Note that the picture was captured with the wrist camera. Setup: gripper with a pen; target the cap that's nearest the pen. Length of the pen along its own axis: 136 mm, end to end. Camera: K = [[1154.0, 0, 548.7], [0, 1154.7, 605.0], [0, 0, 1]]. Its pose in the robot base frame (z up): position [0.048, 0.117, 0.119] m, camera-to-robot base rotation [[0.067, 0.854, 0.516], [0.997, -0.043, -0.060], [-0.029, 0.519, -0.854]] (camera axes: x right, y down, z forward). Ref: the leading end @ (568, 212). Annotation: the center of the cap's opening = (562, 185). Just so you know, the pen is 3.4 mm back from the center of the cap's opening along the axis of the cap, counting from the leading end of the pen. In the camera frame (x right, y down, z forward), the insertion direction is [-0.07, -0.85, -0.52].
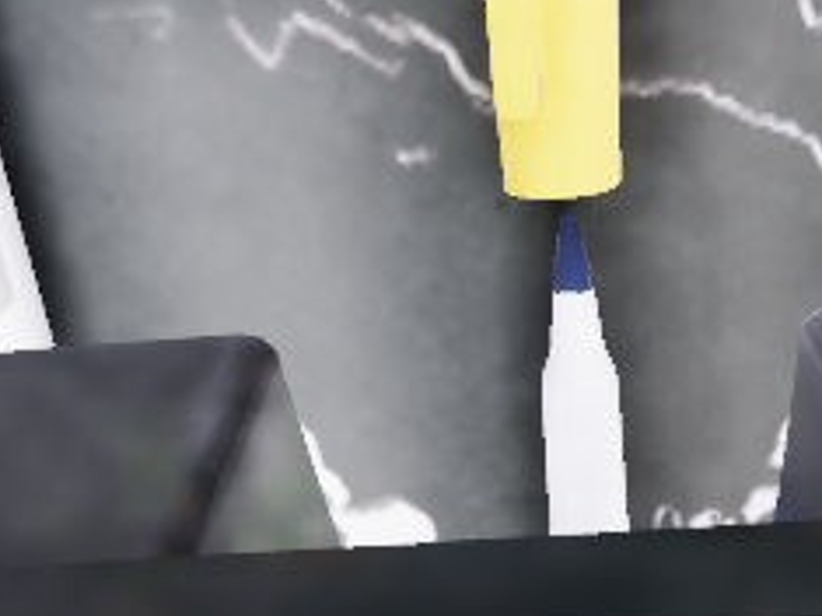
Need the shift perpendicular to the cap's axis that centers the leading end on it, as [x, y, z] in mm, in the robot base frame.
[0.0, -0.3, 4.1]

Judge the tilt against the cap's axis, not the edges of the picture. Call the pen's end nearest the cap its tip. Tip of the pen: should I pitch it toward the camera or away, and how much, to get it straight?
Toward, 6°

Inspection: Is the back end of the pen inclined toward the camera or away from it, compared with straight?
The back end is inclined 6° toward the camera.

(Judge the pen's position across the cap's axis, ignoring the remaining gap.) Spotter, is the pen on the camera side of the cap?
No

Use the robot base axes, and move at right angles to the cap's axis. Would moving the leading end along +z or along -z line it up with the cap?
+z

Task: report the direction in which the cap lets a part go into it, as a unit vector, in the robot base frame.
[-1.00, 0.00, 0.01]
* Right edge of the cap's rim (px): (612, 182)
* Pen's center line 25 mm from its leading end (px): (584, 455)
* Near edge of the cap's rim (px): (563, 196)
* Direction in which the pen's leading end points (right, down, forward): [-0.08, -0.90, -0.43]
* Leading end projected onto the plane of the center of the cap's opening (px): (566, 176)
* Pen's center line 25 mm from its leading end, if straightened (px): (581, 446)
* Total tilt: 6°
